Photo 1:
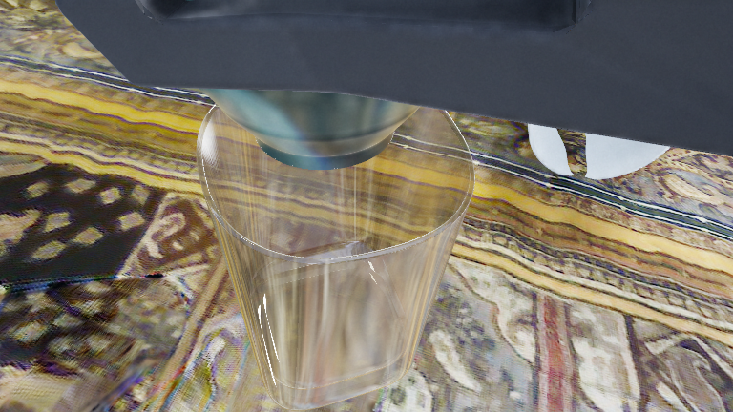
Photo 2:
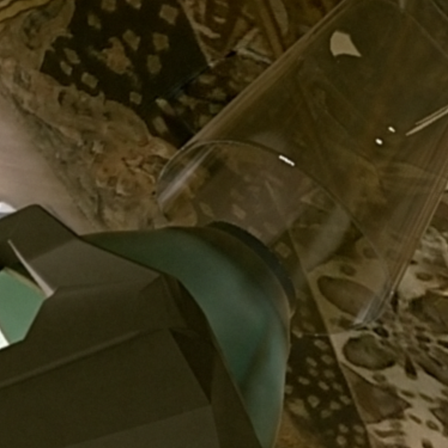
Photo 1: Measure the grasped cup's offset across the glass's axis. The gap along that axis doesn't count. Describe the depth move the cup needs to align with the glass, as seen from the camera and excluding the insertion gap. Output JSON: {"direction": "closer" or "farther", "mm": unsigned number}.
{"direction": "farther", "mm": 1.4}
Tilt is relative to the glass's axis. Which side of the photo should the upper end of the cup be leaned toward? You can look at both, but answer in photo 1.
The right.
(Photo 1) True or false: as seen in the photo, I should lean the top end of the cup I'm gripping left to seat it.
False
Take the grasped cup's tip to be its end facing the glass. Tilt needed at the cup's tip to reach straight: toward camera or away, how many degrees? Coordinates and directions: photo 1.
Away, 7.3°
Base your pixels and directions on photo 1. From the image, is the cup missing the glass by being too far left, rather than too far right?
Yes
